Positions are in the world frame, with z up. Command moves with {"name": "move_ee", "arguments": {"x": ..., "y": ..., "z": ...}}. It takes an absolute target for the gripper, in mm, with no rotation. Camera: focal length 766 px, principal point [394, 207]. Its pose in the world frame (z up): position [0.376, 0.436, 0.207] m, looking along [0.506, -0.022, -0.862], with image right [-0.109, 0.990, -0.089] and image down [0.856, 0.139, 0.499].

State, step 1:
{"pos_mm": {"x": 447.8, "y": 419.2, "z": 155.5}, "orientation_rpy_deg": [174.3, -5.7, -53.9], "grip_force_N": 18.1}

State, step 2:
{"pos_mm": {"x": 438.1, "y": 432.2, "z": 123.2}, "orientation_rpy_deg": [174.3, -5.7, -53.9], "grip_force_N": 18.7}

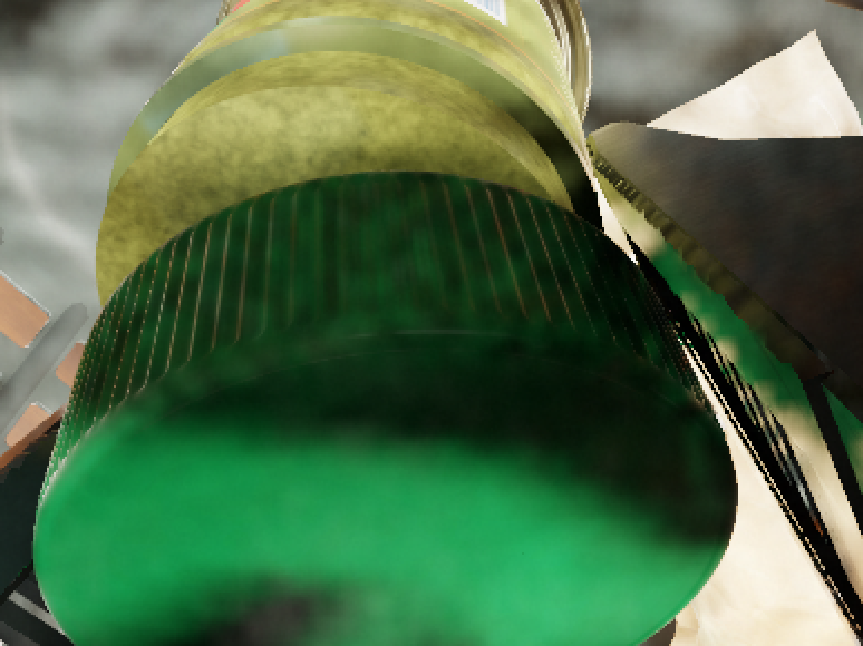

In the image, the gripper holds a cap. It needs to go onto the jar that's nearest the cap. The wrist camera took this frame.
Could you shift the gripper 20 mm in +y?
{"name": "move_ee", "arguments": {"x": 438.1, "y": 452.2, "z": 123.2}}
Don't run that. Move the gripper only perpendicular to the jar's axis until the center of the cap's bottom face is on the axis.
{"name": "move_ee", "arguments": {"x": 431.5, "y": 425.4, "z": 123.2}}
